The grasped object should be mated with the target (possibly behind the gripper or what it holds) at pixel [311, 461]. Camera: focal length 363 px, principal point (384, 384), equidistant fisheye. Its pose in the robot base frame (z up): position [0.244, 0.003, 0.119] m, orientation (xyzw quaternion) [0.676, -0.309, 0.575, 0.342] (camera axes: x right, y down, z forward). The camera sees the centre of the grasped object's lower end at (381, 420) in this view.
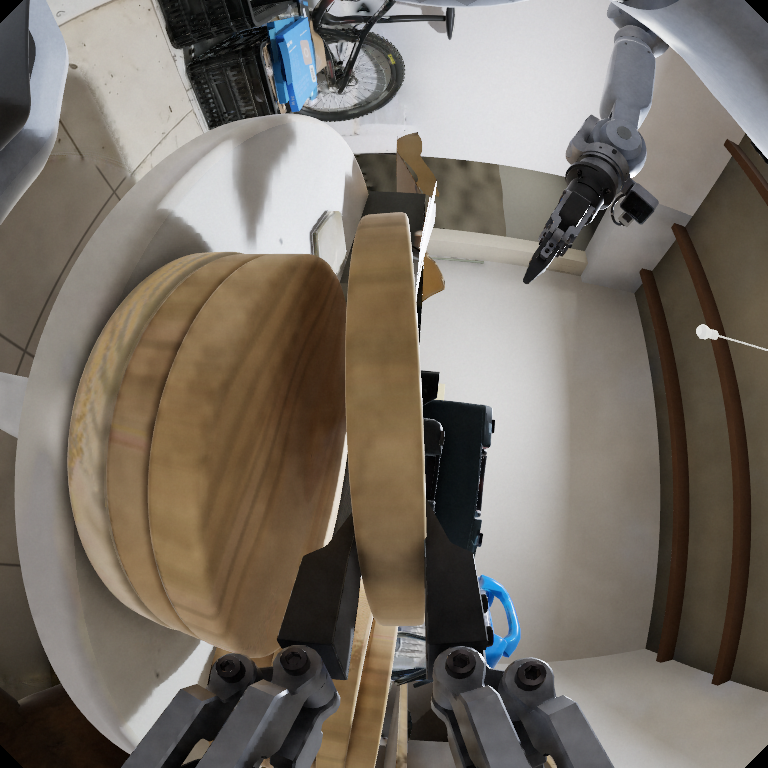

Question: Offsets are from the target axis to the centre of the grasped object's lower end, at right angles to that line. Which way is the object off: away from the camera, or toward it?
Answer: away
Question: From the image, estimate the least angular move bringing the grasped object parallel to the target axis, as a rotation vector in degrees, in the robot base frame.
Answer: [4, -8, 0]
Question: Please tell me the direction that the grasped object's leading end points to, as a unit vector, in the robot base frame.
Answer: [-0.14, -0.07, -0.99]
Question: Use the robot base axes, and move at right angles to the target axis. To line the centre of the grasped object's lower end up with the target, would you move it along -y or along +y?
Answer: -y
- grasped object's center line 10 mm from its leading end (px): (400, 419)
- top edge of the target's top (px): (339, 278)
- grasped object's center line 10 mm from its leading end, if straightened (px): (400, 422)
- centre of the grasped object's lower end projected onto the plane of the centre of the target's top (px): (320, 412)
